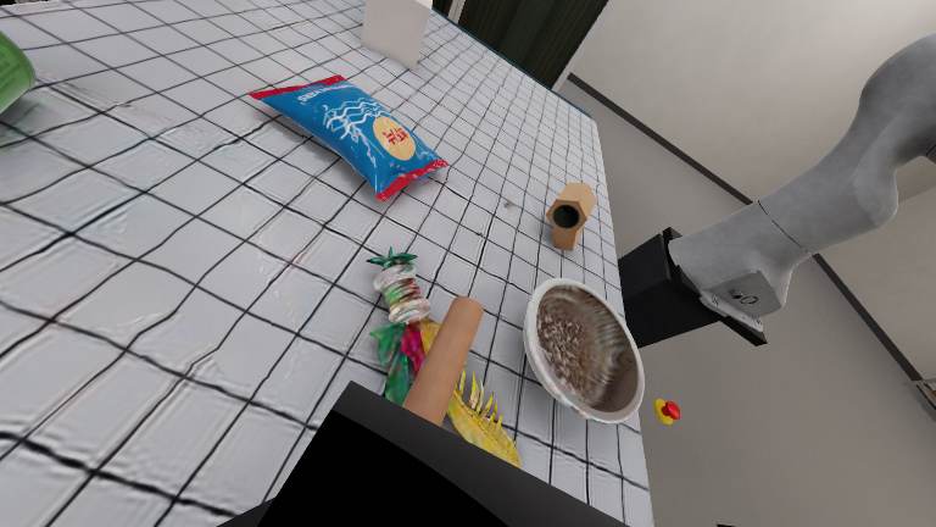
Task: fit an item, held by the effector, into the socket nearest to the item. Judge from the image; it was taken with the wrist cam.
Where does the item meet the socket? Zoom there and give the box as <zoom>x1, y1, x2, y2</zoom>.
<zoom>270, 80, 630, 440</zoom>
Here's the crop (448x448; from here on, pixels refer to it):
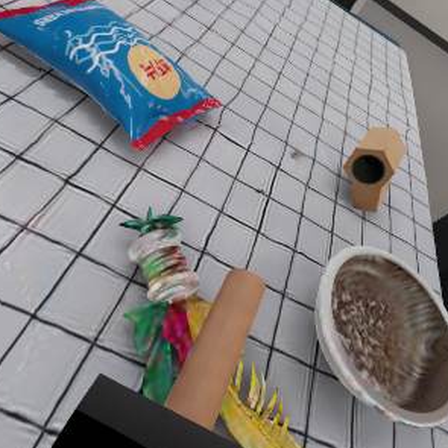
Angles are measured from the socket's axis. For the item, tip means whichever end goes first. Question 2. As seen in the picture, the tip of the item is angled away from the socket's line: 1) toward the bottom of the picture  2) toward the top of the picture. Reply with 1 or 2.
2
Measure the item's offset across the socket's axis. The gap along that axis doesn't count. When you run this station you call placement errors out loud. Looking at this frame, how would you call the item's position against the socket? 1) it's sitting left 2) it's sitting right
1
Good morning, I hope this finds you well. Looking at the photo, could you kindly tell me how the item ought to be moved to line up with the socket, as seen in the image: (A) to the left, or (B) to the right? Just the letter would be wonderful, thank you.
B
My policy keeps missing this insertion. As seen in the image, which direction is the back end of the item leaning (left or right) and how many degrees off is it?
Right, 9 degrees
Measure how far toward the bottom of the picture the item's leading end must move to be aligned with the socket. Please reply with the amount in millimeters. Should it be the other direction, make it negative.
18
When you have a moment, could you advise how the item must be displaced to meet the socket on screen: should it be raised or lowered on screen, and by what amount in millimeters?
Lowered, 18 mm
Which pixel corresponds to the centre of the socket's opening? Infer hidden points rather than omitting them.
(367, 169)
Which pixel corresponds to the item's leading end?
(246, 281)
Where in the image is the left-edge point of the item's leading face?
(227, 276)
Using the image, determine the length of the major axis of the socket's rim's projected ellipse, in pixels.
31
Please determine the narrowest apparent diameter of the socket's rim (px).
27
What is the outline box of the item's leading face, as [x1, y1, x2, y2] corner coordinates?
[227, 267, 266, 293]
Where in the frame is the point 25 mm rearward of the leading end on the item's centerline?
(232, 314)
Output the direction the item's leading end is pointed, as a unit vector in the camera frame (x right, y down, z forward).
[0.34, -0.69, 0.63]
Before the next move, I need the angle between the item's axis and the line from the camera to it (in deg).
58
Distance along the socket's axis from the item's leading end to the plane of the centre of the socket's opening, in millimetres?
Can't tell exactly at this size: roughly 195 to 236 mm. A closer look would settle it.
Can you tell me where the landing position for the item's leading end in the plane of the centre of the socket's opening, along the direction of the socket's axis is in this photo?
(346, 148)
